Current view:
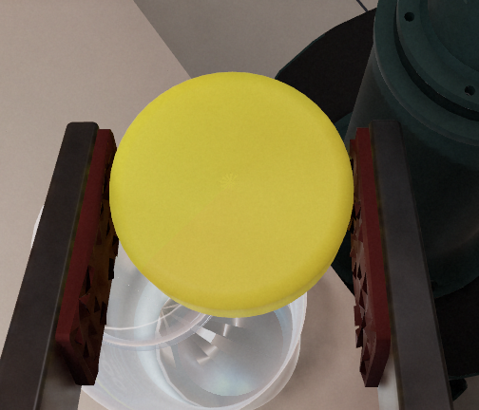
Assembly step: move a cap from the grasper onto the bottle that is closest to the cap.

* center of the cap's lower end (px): x=235, y=206
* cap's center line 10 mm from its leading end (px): x=232, y=193
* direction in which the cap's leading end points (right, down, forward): [0.02, 0.21, 0.98]
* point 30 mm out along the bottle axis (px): x=80, y=200
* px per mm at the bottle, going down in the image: 5.1
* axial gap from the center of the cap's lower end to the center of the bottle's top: 8 mm
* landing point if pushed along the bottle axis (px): x=238, y=216

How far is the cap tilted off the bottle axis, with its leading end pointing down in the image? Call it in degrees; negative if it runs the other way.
-3

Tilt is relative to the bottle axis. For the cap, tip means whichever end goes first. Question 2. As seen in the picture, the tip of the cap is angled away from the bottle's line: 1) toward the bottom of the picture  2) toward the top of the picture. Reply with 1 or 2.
2

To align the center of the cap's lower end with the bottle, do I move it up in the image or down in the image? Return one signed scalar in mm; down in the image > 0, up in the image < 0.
+5
